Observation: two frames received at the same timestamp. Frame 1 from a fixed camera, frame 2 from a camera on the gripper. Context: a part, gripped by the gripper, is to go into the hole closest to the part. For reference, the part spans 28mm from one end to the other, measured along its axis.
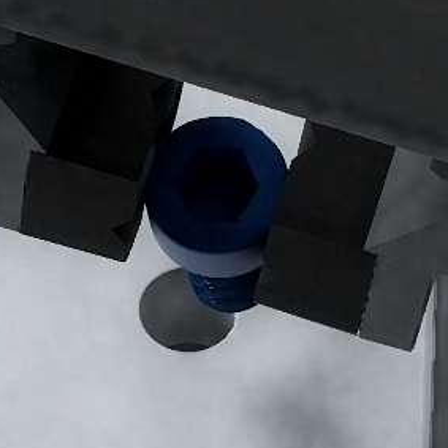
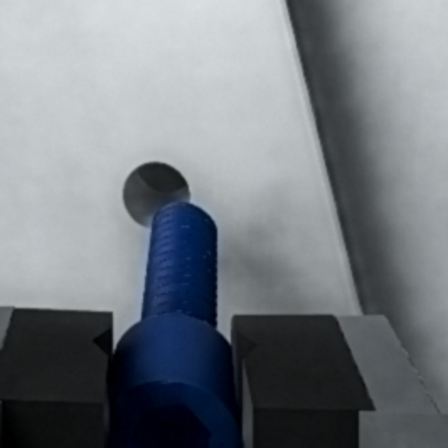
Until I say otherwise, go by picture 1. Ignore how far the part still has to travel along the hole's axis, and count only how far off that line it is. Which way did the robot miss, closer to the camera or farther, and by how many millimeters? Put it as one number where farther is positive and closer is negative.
-1.4 mm
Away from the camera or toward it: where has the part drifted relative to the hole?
Toward it
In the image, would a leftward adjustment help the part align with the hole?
Yes
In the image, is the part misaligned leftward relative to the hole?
No
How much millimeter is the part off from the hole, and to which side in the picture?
4.0 mm to the right
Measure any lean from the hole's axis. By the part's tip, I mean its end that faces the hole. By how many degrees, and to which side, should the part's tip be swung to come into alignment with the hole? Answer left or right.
3 degrees, left
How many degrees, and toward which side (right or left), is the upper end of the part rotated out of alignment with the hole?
3° to the left
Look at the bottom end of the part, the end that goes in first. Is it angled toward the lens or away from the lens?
away
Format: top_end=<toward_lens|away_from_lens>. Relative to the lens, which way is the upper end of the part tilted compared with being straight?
top_end=toward_lens
